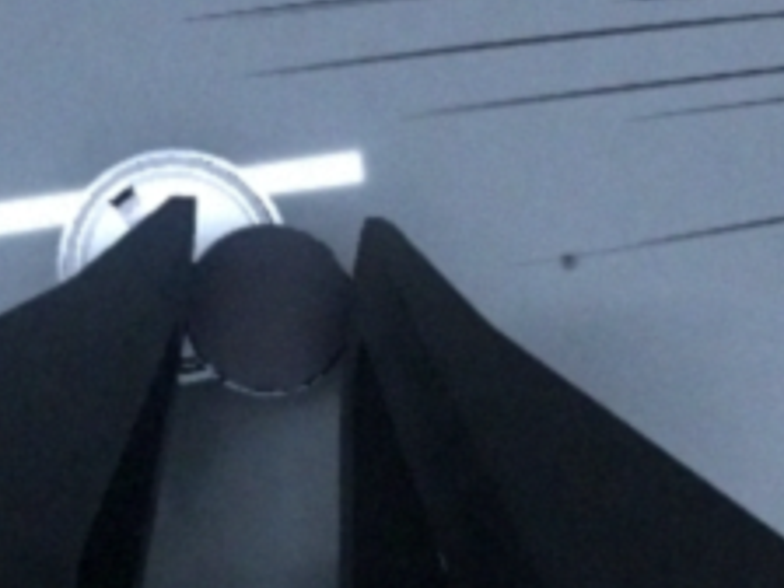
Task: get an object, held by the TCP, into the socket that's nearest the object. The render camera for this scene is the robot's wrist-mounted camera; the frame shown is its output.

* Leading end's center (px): [268, 311]
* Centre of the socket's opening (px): [170, 261]
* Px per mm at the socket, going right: 8.3
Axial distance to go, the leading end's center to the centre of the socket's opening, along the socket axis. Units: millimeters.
Can't tell exactly when looking along the axis: roughly 0 to 7 mm. A look from the side would help.
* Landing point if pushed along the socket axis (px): [267, 312]
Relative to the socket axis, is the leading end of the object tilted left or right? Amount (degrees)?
Can't tell exactly from this view: somewhere between 28° left and 3° right. A closer look or another angle would help.
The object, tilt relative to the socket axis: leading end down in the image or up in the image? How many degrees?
Can't tell exactly from this view: somewhere between 3° up and 28° down. I'd look again from closer, or from another side.
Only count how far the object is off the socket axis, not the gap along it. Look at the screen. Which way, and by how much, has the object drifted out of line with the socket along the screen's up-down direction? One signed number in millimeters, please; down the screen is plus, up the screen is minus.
+6.1 mm
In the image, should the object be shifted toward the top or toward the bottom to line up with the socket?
Toward the top
